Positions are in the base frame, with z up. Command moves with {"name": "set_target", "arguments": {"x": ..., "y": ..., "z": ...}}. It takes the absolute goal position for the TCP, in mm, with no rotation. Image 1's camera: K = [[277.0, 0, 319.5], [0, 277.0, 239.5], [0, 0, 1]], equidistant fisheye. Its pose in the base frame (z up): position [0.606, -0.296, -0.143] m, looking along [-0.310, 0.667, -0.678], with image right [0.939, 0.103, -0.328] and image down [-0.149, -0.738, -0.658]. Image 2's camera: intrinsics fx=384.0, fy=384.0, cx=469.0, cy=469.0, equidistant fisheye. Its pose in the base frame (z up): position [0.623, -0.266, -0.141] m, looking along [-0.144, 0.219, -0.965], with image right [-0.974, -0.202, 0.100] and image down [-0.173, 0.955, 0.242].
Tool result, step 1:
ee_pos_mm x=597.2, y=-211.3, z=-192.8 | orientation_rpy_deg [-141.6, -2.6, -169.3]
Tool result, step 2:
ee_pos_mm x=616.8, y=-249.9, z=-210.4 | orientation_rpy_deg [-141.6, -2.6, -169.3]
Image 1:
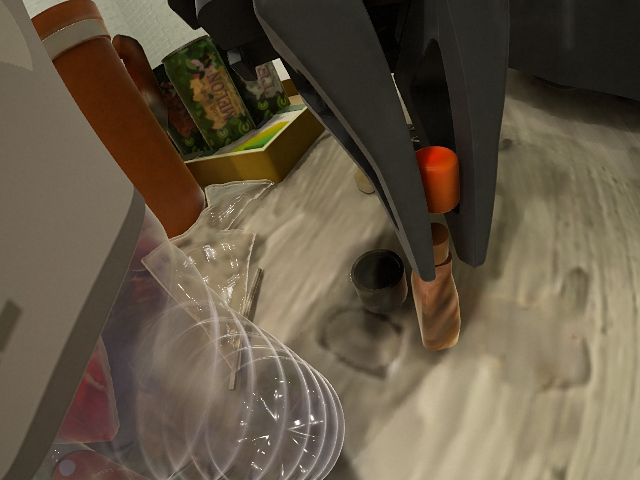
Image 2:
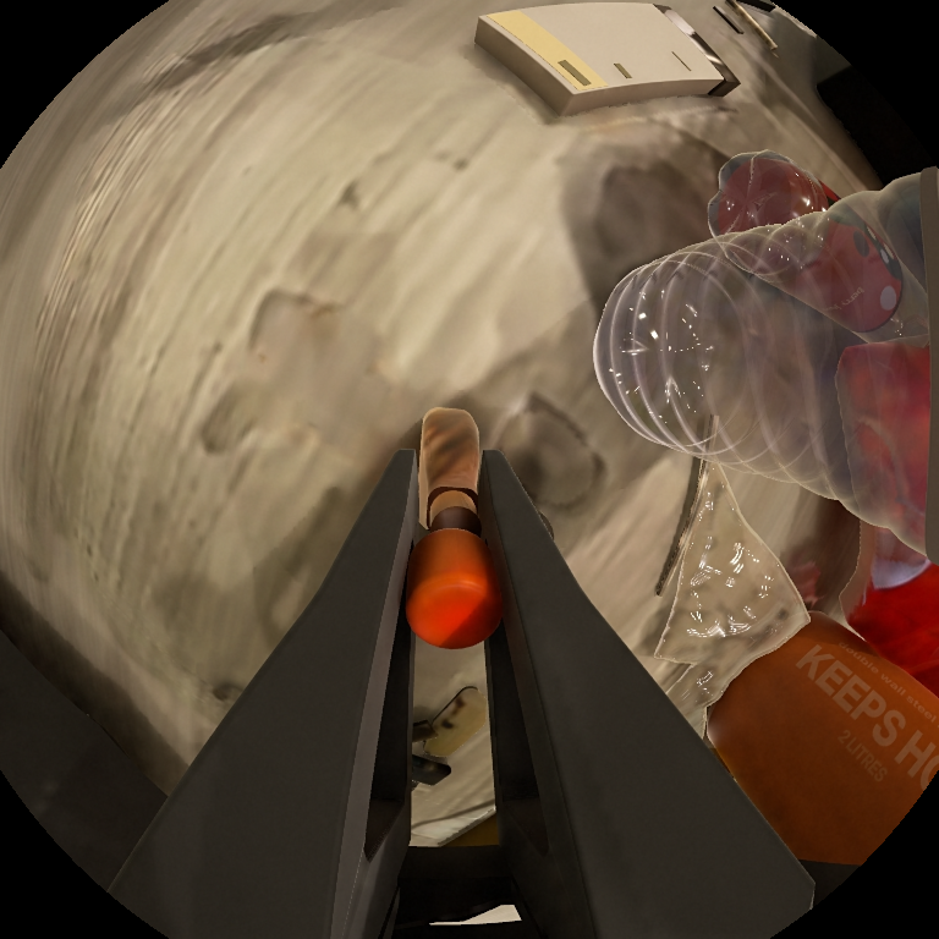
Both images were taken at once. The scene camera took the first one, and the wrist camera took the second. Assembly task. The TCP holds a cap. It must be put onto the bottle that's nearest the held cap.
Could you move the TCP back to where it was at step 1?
{"name": "set_target", "arguments": {"x": 597.2, "y": -211.3, "z": -192.8}}
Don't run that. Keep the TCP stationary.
{"name": "set_target", "arguments": {"x": 616.8, "y": -249.9, "z": -210.4}}
